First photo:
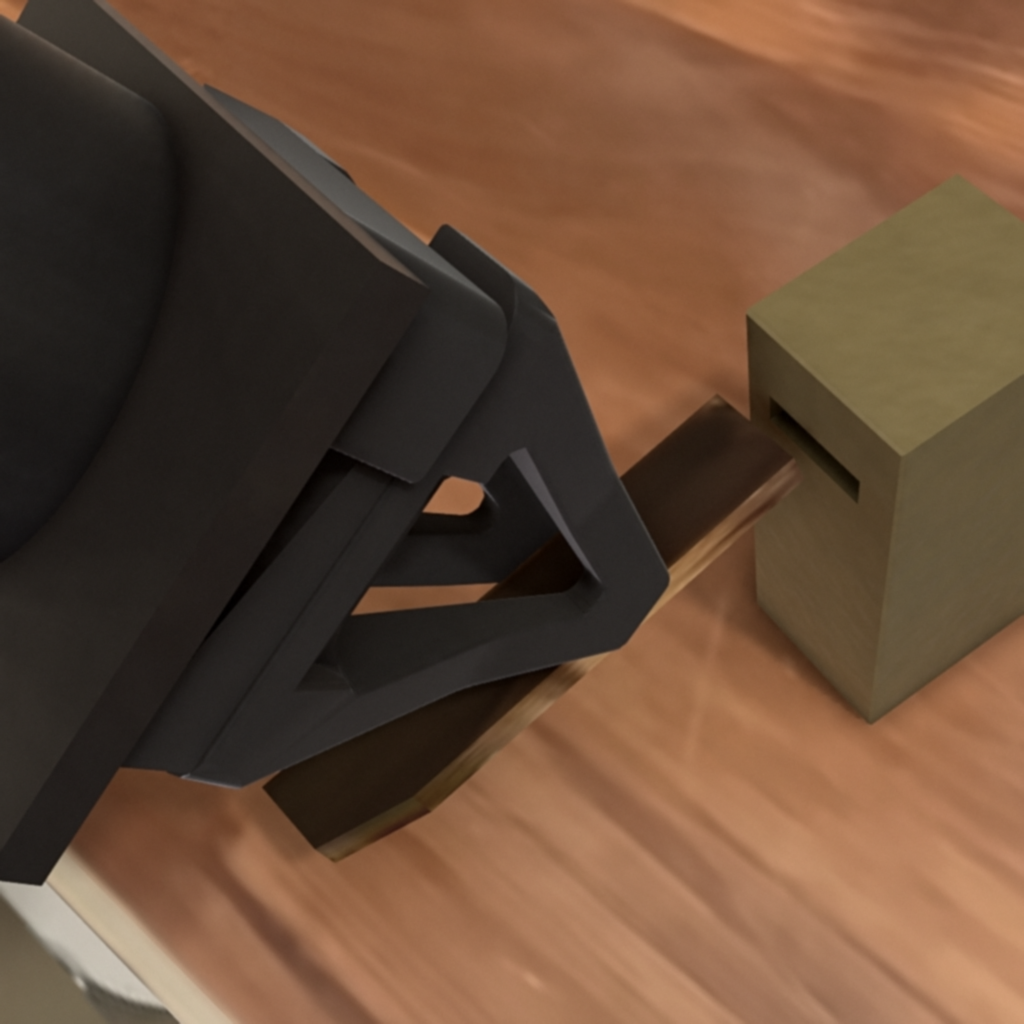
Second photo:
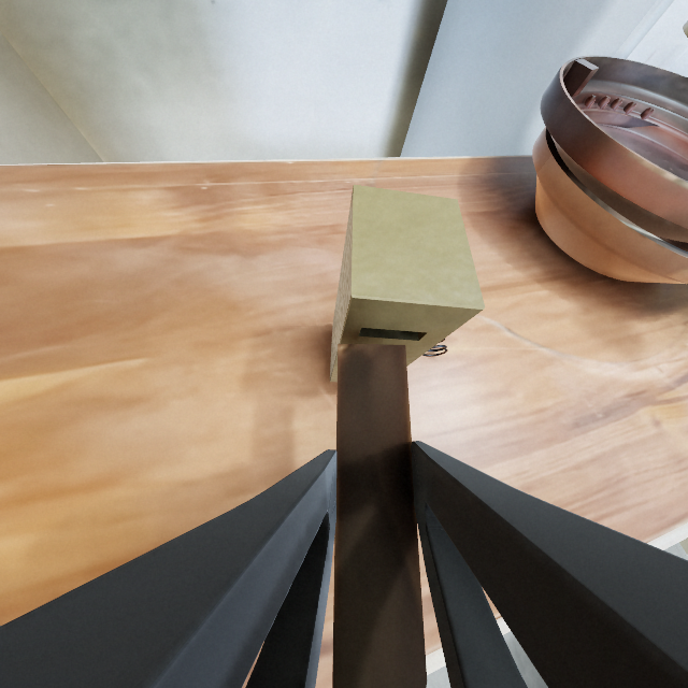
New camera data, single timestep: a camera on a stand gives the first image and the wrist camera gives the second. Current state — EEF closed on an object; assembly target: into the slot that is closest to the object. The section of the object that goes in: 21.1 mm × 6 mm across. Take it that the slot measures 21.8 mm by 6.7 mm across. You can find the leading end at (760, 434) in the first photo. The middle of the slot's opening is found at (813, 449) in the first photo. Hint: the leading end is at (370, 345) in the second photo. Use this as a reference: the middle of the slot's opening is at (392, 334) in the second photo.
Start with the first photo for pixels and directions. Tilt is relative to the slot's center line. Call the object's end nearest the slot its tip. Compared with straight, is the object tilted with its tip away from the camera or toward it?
It's tilted with its tip toward the camera.
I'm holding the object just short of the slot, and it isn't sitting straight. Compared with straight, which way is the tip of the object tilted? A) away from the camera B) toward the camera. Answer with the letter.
B
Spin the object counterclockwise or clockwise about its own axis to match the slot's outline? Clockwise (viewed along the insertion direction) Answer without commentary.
Clockwise
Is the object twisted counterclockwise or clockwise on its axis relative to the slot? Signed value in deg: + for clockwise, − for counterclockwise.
-12.3
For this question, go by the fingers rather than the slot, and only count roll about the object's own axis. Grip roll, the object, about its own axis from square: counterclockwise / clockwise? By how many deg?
Clockwise, 0.6 degrees
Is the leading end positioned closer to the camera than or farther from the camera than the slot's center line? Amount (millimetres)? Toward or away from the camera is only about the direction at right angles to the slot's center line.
Farther, 3.1 mm
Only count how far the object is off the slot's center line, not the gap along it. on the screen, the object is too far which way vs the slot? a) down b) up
b
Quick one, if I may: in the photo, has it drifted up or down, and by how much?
Up, 6.7 mm
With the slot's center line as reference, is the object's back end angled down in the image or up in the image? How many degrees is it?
Down, 7.2 degrees
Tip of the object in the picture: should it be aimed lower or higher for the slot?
lower
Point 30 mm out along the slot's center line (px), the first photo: (662, 550)
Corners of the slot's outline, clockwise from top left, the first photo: (769, 395), (859, 481), (858, 504), (770, 419)
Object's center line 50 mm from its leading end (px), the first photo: (528, 636)
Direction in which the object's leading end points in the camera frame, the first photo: [0.76, -0.65, 0.04]
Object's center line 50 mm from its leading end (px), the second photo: (374, 523)
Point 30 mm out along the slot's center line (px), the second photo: (397, 431)
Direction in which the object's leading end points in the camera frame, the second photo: [0.01, -0.98, 0.20]
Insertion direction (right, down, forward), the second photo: [0.03, -0.92, 0.38]
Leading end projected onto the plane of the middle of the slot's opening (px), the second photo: (370, 332)
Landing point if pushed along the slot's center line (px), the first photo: (783, 419)
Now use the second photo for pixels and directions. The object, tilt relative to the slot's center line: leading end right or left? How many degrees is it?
Right, 0.7 degrees
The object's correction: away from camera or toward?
Away from the camera.
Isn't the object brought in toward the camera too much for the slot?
Yes
